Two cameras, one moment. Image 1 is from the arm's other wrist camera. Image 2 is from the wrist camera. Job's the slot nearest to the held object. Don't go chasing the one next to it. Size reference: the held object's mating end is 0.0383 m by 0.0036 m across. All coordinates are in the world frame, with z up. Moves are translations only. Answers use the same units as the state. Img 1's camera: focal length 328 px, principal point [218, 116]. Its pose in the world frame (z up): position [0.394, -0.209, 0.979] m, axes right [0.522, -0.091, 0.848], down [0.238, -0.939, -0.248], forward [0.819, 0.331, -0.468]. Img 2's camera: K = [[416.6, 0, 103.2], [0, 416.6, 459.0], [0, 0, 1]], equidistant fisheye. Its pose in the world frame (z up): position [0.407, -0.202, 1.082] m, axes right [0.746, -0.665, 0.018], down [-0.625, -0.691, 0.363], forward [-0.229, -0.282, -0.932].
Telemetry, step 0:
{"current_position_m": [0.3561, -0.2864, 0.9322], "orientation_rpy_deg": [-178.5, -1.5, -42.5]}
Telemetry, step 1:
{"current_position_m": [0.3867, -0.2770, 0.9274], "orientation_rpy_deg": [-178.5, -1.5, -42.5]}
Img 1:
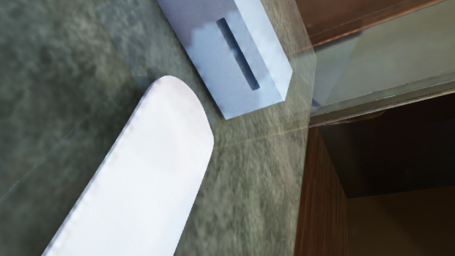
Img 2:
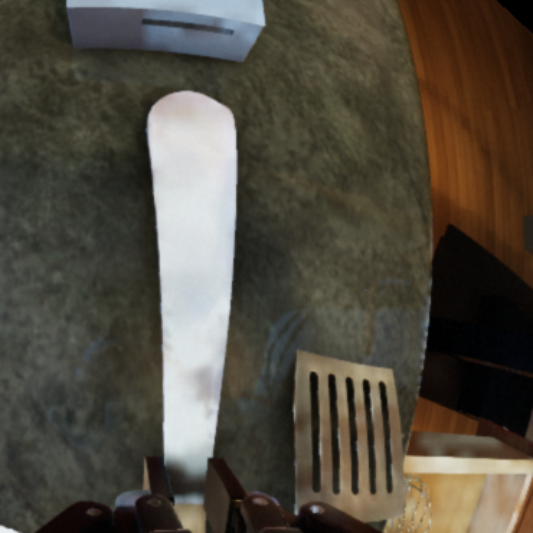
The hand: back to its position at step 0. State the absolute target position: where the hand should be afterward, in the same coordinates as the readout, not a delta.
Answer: [0.3561, -0.2864, 0.9322]
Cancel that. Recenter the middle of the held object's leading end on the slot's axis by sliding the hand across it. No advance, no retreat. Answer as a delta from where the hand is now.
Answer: [-0.0026, 0.0024, 0.0154]
